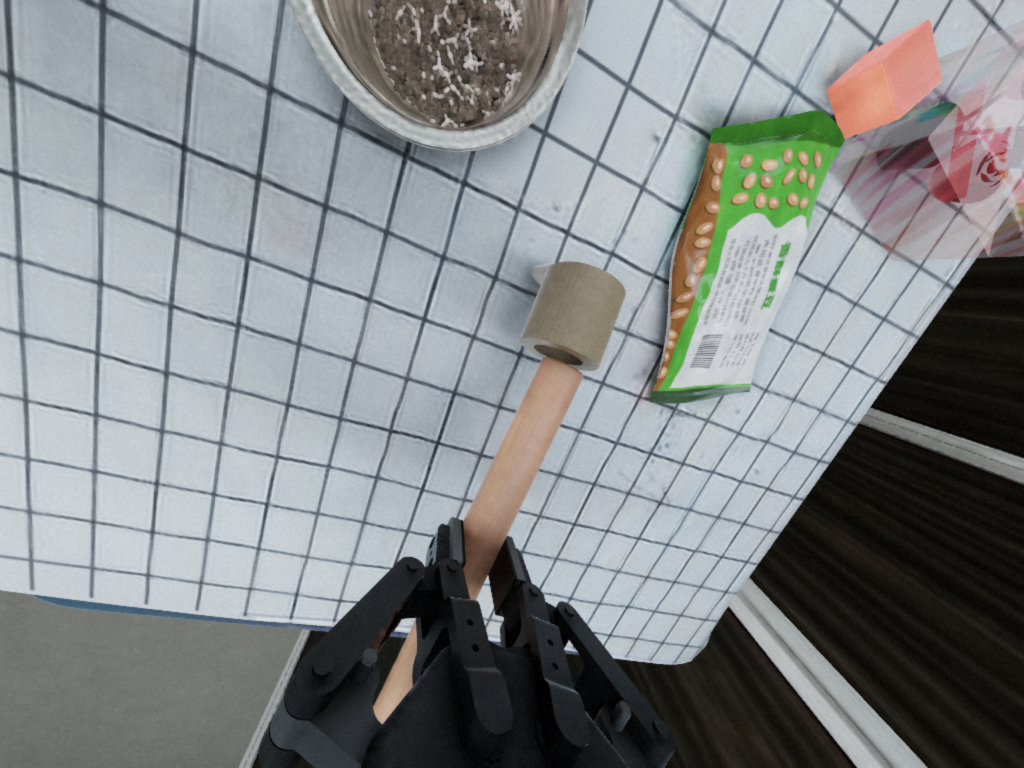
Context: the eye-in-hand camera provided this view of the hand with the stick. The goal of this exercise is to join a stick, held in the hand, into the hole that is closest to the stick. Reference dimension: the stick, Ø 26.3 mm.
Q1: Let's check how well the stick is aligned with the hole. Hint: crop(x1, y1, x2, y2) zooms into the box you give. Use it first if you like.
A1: crop(410, 270, 650, 510)
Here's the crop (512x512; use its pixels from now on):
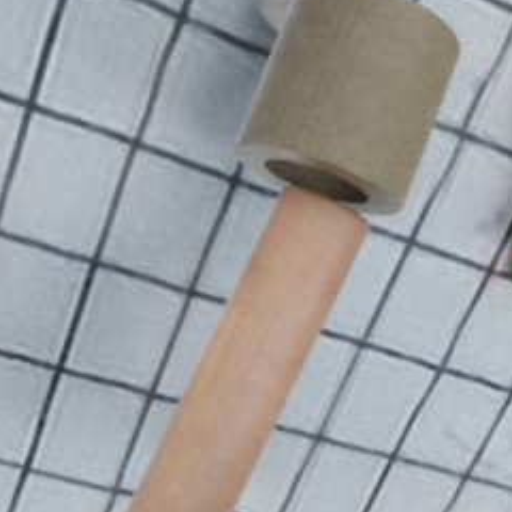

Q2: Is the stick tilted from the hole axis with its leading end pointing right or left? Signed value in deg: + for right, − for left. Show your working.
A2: Leading end at (328, 203)
50 mm back along its center line: (248, 367)
If it were straight, that would be at (263, 375)
The difference has a component of 16.3 px left
At about 3.72 px/mm, that's 16.3 / 3.72 = 4.4 mm
Its rear end leans asin(4.4 / 50) = 5° that way, so its leading end points right
Answer: 5

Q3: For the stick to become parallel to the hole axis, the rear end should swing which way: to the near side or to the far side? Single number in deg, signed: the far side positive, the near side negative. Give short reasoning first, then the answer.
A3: If it were straight, the stick would be seen about 78° from end-on
It's seen about 82° from end-on
Its rear end leans 82 - 78 = 4° to the far side, so its leading end points to the near side
Answer: -4

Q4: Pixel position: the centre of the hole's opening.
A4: (315, 182)

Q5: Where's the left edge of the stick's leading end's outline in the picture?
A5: (285, 183)

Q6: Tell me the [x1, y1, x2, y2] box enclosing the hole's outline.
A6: [264, 159, 368, 203]

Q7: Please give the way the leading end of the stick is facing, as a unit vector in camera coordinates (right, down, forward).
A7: [0.44, -0.90, 0.01]

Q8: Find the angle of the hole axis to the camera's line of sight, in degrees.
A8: 77

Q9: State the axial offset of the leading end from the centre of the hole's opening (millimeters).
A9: 3.3

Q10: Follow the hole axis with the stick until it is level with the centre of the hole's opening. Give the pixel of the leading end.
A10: (332, 192)
